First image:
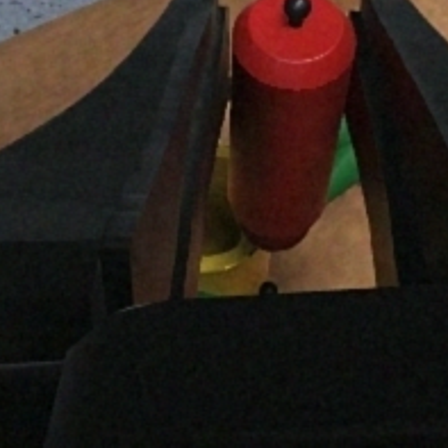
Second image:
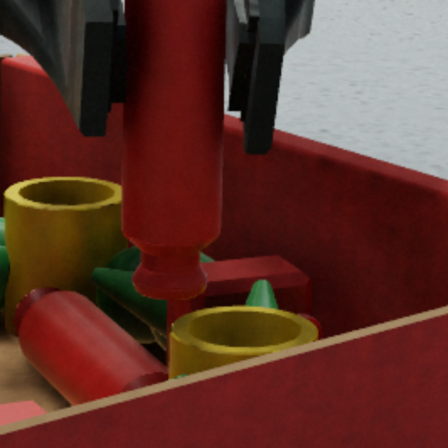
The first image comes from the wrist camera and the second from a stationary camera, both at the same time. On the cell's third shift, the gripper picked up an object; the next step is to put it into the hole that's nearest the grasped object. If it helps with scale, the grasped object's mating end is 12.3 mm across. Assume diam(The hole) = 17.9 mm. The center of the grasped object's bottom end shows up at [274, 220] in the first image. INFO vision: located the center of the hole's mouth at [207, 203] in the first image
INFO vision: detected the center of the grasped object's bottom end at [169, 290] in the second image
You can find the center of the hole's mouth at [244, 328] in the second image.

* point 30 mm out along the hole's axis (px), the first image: [207, 109]
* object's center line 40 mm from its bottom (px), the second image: [174, 48]
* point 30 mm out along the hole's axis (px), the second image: [249, 149]
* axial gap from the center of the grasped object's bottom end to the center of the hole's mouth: 5 mm
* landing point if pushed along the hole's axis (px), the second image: [169, 319]
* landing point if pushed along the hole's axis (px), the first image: [273, 233]

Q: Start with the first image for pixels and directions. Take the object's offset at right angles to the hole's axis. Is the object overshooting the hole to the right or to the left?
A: right

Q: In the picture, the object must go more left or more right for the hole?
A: More left

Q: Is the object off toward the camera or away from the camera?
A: toward the camera
